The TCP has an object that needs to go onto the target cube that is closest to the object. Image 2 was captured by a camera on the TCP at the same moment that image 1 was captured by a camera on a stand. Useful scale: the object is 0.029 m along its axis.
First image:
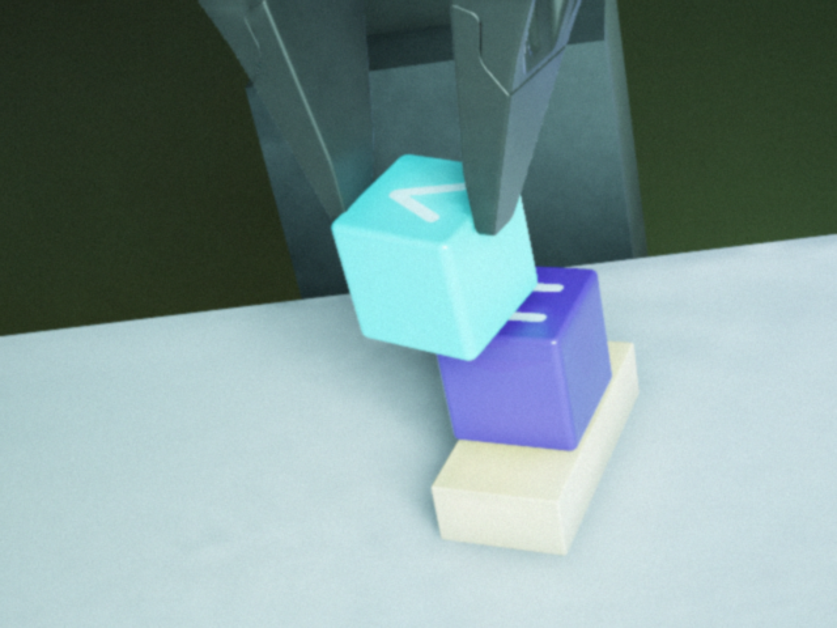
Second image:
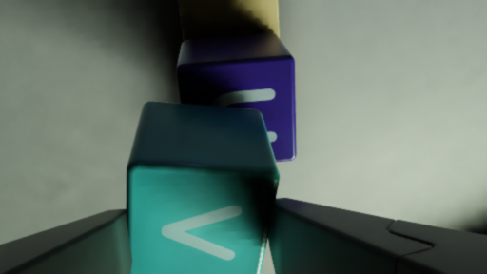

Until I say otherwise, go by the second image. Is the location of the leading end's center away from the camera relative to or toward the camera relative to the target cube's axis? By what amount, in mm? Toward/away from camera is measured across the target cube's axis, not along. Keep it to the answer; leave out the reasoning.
away, 9.0 mm
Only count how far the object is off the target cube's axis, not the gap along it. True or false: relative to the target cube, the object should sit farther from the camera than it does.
False
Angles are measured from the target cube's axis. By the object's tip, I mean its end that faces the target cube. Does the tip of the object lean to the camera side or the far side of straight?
It leans to the camera side, by 4°.
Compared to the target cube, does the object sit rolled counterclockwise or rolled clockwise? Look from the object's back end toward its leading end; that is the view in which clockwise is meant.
clockwise
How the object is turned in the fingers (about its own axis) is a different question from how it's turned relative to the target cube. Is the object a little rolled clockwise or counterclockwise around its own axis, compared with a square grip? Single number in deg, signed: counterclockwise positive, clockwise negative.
-8
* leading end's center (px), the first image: [451, 311]
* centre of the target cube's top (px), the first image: [514, 299]
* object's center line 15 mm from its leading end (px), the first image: [437, 254]
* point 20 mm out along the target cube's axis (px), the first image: [500, 218]
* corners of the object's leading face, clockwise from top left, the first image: [430, 261], [542, 283], [474, 365], [358, 338]
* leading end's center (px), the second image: [199, 154]
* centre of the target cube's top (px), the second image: [239, 116]
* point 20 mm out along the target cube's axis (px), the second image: [246, 150]
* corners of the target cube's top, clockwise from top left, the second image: [174, 65], [295, 55], [297, 162], [188, 172]
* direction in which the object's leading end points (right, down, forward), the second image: [-0.09, -0.47, 0.88]
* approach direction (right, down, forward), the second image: [-0.08, -0.41, 0.91]
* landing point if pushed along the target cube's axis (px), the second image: [199, 151]
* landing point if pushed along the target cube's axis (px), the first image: [452, 318]
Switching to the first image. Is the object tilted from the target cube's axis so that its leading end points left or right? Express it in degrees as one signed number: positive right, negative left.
2
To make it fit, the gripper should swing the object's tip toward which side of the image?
Left
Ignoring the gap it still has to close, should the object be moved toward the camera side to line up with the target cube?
No
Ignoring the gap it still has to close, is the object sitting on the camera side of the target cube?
Yes
